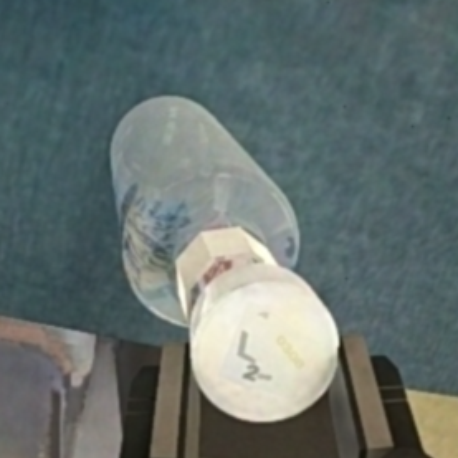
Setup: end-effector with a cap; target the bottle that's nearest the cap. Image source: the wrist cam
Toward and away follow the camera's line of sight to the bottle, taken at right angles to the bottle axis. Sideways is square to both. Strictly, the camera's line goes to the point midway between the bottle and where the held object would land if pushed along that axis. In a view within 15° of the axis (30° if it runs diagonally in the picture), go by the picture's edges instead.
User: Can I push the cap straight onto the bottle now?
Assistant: No. Swing the cap's rear end 15° away from the viewer, pivoting on its leading end. Shift the cap 2 mm to the left and 4 mm toward the viewer. Then slide it straight on.
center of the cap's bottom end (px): [256, 326]
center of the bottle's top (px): [236, 300]
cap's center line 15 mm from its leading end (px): [263, 346]
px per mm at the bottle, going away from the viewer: 3.4
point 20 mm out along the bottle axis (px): [254, 340]
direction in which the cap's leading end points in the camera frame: [-0.10, -0.24, 0.97]
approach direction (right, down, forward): [-0.22, -0.44, 0.87]
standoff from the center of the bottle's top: 8 mm
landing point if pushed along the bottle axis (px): [248, 311]
